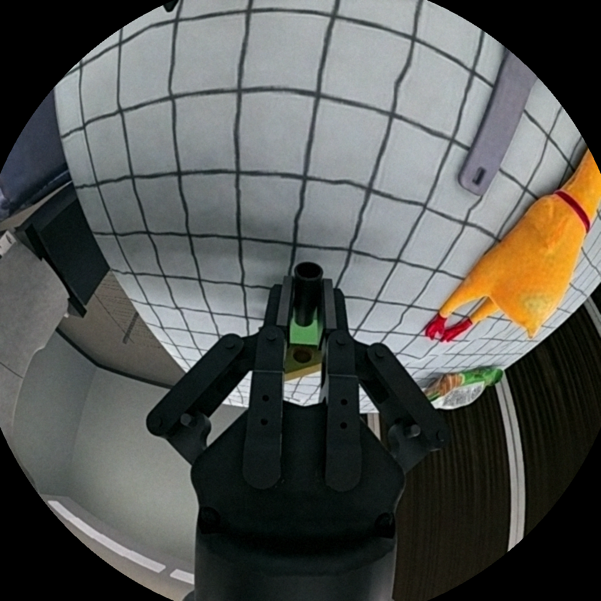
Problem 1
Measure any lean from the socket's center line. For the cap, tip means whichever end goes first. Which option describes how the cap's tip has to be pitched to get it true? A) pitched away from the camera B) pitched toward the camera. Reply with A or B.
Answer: A
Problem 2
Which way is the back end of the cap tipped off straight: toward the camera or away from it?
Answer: The back end is tipped away from the camera.
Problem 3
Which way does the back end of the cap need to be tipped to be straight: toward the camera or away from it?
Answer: The back end needs to be tipped toward the camera.
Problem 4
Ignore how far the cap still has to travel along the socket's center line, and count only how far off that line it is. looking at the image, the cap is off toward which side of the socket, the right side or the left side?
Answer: the left side
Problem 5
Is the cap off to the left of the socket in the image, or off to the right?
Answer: It's off to the left.
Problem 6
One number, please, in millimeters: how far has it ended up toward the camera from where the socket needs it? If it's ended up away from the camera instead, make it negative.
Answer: -3.8 mm
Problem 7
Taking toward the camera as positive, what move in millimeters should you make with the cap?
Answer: 3.8 mm
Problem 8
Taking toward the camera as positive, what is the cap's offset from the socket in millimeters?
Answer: -3.8 mm
